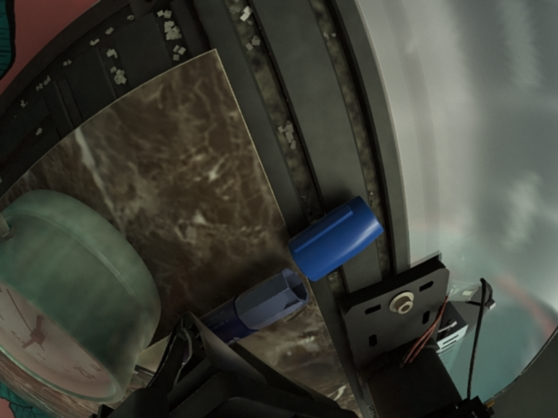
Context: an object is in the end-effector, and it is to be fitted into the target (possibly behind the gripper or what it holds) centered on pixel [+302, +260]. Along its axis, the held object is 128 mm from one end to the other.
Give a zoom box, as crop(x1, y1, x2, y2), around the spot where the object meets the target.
crop(170, 200, 370, 400)
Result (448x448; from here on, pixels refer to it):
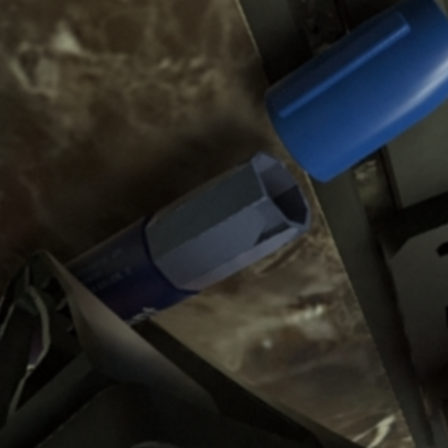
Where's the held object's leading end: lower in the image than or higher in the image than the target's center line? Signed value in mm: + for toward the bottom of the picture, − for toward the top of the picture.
+7.2
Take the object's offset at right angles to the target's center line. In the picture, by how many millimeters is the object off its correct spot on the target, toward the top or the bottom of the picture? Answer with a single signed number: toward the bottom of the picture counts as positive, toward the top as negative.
+7.2 mm
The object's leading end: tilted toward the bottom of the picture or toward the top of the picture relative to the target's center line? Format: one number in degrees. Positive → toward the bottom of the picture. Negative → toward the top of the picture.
0
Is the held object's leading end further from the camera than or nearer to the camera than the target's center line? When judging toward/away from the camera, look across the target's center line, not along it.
nearer
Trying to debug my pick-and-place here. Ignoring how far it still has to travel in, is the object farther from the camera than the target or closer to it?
Closer
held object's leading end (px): [283, 189]
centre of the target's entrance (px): [296, 135]
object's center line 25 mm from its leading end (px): [185, 246]
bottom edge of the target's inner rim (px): [324, 178]
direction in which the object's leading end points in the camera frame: [0.77, -0.58, -0.26]
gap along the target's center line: 7.2 mm
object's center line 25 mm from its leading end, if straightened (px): [183, 247]
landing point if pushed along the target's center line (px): [314, 169]
